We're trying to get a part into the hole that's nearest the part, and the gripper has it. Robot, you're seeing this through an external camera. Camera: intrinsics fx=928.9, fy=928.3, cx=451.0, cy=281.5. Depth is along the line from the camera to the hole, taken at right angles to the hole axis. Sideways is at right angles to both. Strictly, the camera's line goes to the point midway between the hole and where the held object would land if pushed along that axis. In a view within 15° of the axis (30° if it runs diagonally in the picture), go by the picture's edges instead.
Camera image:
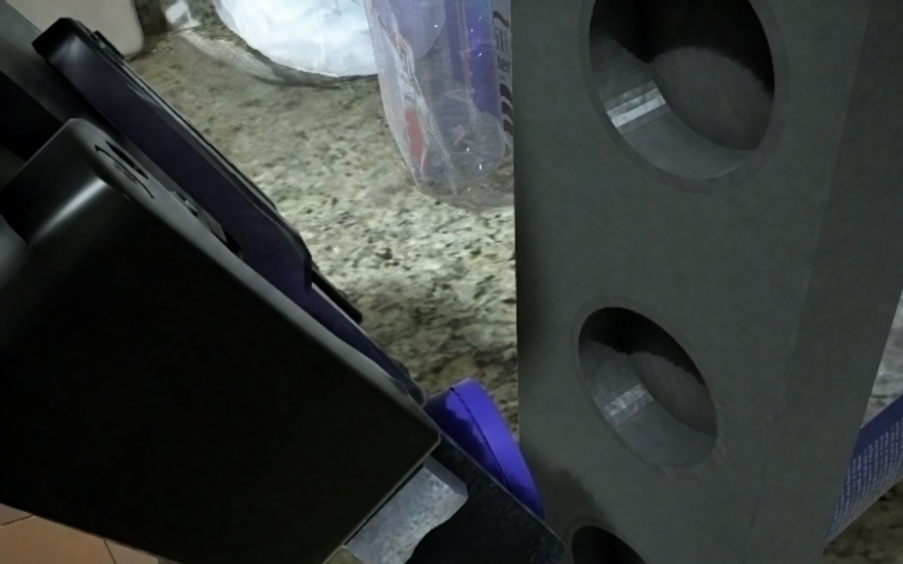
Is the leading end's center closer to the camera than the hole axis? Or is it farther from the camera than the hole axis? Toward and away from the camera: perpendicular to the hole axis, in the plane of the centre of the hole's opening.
Farther
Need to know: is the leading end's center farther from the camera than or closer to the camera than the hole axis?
Farther
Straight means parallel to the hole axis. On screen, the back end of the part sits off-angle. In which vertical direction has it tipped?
Up
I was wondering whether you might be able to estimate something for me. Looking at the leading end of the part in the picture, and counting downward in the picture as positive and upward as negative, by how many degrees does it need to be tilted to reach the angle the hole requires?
-7°
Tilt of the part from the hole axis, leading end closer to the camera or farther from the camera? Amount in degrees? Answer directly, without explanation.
17 deg closer
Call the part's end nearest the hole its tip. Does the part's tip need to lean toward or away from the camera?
It needs to lean away from the camera.
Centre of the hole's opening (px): (643, 388)
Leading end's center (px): (506, 452)
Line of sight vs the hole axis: 56 deg
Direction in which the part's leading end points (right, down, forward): [0.89, -0.42, 0.17]
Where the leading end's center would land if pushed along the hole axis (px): (626, 371)
